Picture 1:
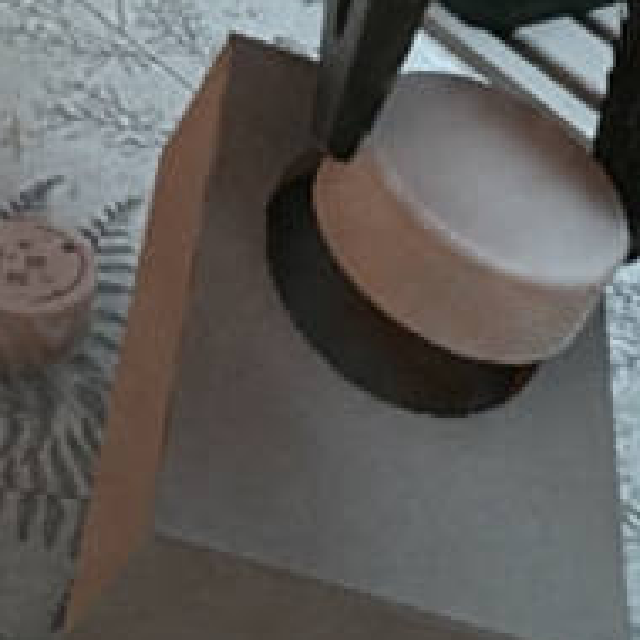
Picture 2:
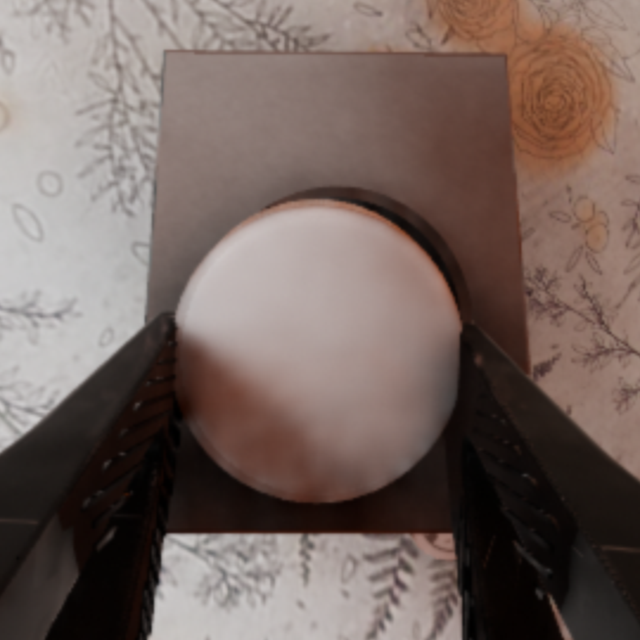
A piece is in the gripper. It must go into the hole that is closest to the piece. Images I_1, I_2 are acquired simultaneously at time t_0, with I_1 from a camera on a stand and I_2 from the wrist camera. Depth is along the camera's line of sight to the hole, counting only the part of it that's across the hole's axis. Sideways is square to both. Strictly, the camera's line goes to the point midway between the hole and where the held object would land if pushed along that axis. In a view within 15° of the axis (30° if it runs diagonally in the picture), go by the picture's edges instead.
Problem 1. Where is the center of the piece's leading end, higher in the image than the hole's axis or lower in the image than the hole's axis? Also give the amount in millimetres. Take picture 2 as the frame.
Lower, 2 mm

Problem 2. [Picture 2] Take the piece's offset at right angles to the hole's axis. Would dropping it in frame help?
No

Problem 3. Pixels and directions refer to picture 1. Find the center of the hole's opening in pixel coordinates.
[410, 265]

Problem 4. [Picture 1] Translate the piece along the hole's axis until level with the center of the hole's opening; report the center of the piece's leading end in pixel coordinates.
[434, 258]

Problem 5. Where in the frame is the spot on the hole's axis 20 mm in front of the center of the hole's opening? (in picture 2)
[345, 309]

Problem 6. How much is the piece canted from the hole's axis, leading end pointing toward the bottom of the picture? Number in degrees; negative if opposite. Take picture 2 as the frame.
-13

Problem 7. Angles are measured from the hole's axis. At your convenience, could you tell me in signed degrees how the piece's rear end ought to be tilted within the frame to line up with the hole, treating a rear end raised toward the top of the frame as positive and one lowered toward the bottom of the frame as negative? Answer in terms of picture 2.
+13°

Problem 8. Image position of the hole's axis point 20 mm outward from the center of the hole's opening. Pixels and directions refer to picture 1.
[480, 186]

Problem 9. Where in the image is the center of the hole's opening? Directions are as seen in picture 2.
[338, 317]

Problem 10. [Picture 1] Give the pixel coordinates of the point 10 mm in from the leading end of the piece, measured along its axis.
[483, 189]

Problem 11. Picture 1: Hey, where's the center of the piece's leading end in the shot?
[449, 242]

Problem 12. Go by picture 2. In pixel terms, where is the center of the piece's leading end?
[316, 332]

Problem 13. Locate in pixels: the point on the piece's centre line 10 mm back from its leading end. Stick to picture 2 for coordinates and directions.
[317, 347]

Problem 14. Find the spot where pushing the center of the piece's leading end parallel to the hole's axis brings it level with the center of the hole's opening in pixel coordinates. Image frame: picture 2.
[316, 332]
